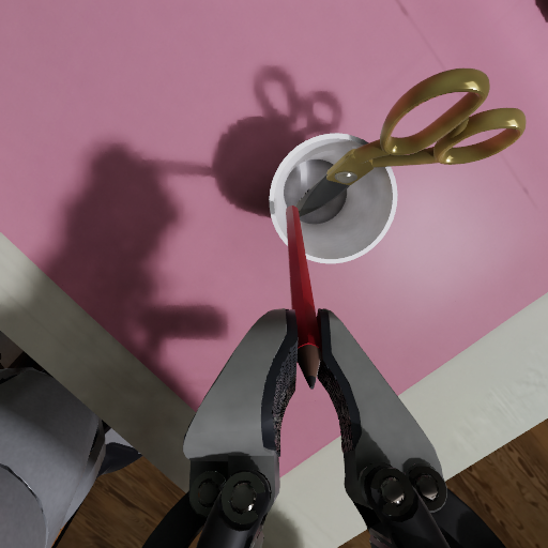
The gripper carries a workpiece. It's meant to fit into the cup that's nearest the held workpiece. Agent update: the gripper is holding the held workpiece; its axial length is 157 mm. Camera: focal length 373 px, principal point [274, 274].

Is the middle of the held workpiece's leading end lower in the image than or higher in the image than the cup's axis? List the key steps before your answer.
Leading end at [291, 211], cup at [333, 201]
Gap along the axis ≈ 8.8 mm
Pushed straight in, it lands at [291, 210]
Its miss has a component of 8.9 px toward the bottom of the picture
Scale that way ≈ 1.55 px/mm
Offset = 8.9 / 1.55 = 5.7 mm
Final answer: Lower
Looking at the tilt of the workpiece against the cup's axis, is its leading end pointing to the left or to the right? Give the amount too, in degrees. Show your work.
Leading end at [291, 211]
50 mm back along its center line: [295, 239]
If it were straight, that would be at [296, 223]
The difference has a component of 1.0 px to the left
At about 1.98 px/mm, that's 1.0 / 1.98 = 0.5 mm
Its rear end leans asin(0.5 / 50) = 1° that way, so its leading end points to the right
Final answer: Right, 1°
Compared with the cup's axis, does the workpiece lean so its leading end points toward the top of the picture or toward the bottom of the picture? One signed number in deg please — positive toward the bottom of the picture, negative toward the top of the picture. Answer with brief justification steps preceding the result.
Leading end at [291, 211]
50 mm back along its center line: [295, 239]
If it were straight, that would be at [296, 223]
The difference has a component of 16.2 px toward the bottom of the picture
At about 1.96 px/mm, that's 16.2 / 1.96 = 8.3 mm
Its rear end leans asin(8.3 / 50) = 10° that way, so its leading end points toward the top of the picture
Final answer: -10
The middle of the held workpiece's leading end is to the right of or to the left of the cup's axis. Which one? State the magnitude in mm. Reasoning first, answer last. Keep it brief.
Leading end at [291, 211], cup at [333, 201]
Gap along the axis ≈ 8.8 mm
Pushed straight in, it lands at [291, 210]
Its miss has a component of 41.6 px to the left
Scale that way ≈ 1.54 px/mm
Offset = 41.6 / 1.54 = 27.0 mm
Final answer: Left, 27.0 mm
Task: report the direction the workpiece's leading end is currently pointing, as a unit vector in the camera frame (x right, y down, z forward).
[0.01, -0.43, 0.90]
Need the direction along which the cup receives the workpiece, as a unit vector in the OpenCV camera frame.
[0.00, -0.28, 0.96]
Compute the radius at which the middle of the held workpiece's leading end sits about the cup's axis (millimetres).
27.6 mm
